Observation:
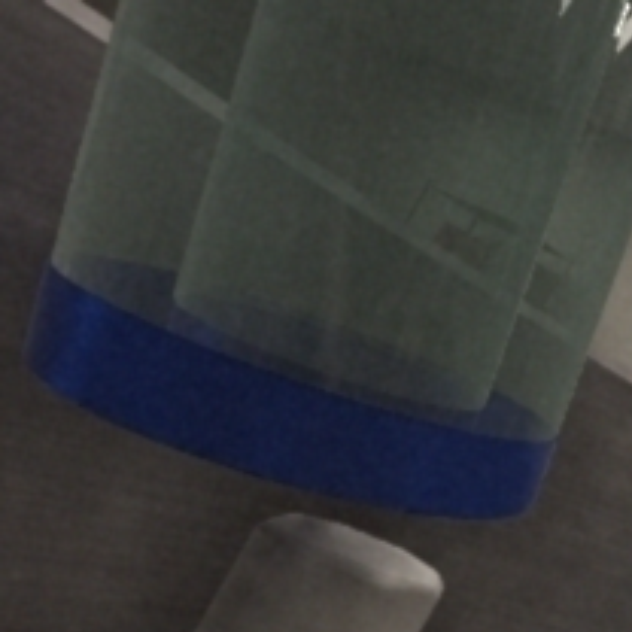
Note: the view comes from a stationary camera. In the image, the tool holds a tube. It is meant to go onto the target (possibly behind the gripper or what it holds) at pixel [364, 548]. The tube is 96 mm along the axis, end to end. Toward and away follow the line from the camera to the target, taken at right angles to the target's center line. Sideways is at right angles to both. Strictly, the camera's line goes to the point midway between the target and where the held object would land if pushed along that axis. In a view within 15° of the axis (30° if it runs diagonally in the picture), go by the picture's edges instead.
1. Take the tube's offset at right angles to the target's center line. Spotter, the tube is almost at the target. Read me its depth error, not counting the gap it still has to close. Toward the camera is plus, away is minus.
+2.9 mm
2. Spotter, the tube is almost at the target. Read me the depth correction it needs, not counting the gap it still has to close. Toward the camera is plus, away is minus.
-2.9 mm
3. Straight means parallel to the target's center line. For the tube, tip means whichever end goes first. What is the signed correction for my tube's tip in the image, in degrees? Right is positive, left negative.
-9°
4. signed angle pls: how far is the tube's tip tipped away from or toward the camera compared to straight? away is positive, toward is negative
+7°
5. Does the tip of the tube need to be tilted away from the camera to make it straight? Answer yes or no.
no
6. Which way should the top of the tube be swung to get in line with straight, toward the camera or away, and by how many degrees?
Away from the camera, 7°
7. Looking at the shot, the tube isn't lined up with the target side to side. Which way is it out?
Left
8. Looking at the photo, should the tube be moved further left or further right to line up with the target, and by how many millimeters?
Further right, 5.7 mm
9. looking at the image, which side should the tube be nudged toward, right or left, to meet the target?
right
